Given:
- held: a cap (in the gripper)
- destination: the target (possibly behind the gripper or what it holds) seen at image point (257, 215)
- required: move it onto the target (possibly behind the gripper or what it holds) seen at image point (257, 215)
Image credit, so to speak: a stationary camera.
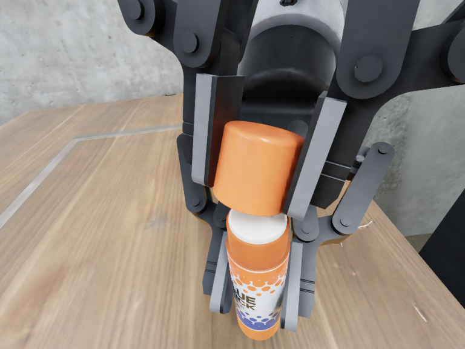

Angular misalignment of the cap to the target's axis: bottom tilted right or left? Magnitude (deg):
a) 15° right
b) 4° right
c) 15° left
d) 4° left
c

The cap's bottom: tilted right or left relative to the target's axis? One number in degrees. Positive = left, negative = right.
15

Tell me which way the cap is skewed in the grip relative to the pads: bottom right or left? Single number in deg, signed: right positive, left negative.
0

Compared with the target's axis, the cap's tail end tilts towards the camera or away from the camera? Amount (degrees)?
Away, 17°

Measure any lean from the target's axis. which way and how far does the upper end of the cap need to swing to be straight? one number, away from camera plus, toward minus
-17°

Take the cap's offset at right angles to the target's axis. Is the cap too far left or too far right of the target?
left

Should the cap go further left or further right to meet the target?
right

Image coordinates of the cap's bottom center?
(249, 195)

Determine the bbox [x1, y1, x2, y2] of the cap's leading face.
[213, 179, 286, 216]

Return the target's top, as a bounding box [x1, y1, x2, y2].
[228, 195, 286, 239]

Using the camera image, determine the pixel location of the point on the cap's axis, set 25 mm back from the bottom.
(266, 128)

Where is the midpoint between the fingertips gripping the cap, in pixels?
(256, 173)

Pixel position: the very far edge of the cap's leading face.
(247, 181)

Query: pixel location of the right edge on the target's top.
(286, 214)

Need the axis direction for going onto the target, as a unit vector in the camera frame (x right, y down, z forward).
[0.08, 0.79, 0.61]

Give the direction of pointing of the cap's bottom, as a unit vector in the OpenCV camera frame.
[-0.19, 0.91, 0.36]

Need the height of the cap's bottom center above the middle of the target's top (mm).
9 mm

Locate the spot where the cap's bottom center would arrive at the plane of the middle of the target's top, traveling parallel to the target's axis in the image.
(250, 213)
